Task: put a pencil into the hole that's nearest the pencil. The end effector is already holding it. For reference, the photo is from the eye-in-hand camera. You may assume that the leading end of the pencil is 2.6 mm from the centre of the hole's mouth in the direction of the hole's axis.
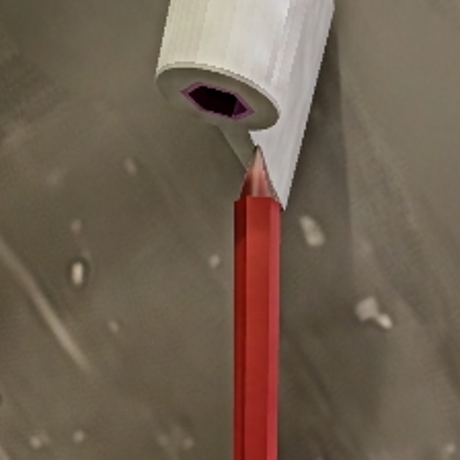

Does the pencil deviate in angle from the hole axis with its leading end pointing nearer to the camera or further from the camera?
further
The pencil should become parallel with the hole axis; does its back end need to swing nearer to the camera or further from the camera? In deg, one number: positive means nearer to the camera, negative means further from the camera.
-3
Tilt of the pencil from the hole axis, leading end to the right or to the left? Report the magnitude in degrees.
13 degrees left
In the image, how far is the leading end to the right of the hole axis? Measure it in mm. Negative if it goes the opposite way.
8.3
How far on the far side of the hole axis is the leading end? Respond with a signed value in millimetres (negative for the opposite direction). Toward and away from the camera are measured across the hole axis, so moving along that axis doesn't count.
5.8
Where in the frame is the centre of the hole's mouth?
[217, 102]
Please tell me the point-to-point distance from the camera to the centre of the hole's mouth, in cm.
10.9 cm
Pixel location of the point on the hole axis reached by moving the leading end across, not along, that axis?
[214, 118]
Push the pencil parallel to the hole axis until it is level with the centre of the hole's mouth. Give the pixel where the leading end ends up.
[261, 129]
